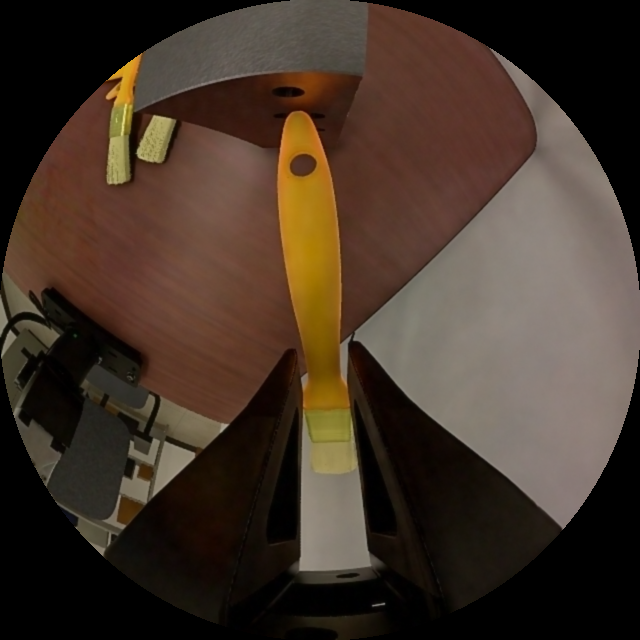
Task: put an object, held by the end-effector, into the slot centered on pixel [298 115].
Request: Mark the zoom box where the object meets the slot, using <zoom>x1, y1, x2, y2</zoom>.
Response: <zoom>220, 70, 470, 320</zoom>
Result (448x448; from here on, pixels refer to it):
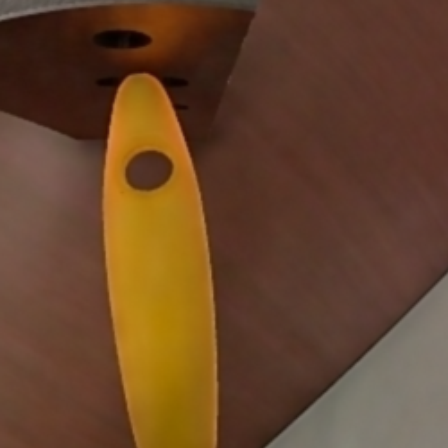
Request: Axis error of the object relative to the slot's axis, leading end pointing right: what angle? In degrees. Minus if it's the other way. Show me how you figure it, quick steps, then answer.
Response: Leading end at [138, 75]
50 mm back along its center line: [168, 368]
If it were straight, that would be at [126, 354]
The difference has a component of 39.8 px right
At about 5.72 px/mm, that's 39.8 / 5.72 = 7.0 mm
Its rear end leans asin(7.0 / 50) = 8° that way, so its leading end points left
Final answer: -8
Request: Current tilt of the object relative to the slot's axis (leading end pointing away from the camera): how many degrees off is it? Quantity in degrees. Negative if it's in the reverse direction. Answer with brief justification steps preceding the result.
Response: If it were straight, the object would be seen about 73° from end-on
It's seen about 63° from end-on
Its rear end leans 73 - 63 = 10° toward the camera, so its leading end points away from the camera
Final answer: 10
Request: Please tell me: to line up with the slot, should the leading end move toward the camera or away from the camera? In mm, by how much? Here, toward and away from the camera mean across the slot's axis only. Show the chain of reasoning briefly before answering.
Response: Leading end at [138, 75], slot at [141, 81]
Gap along the axis ≈ 1.8 mm
Pushed straight in, it lands at [139, 65]
Its miss has a component of 16.1 px toward the camera
Scale that way ≈ 1.52 px/mm
Offset = 16.1 / 1.52 = 10.6 mm
Final answer: away, 10.6 mm
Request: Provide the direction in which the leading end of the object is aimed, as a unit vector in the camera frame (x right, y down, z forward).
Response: [-0.09, -0.88, -0.46]
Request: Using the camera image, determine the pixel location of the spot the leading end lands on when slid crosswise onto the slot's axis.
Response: [140, 90]
